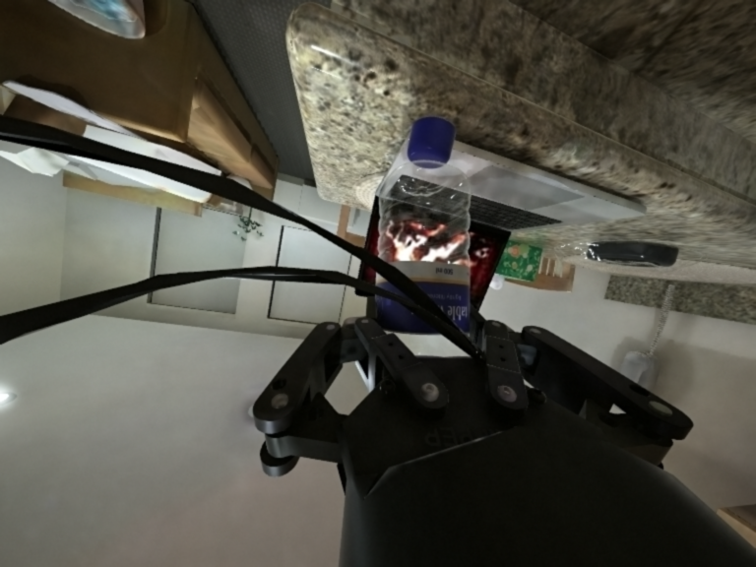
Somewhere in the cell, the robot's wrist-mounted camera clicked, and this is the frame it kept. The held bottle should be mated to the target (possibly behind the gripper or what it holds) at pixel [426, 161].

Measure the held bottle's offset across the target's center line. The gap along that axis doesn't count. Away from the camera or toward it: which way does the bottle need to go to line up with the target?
toward

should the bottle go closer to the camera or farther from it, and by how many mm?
closer to the camera, 5.4 mm

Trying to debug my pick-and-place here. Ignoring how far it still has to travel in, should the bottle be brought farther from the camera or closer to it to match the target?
Closer

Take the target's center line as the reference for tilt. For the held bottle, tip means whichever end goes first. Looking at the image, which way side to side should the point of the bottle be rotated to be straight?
Right

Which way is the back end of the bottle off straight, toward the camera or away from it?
Toward the camera, by 9.0°.
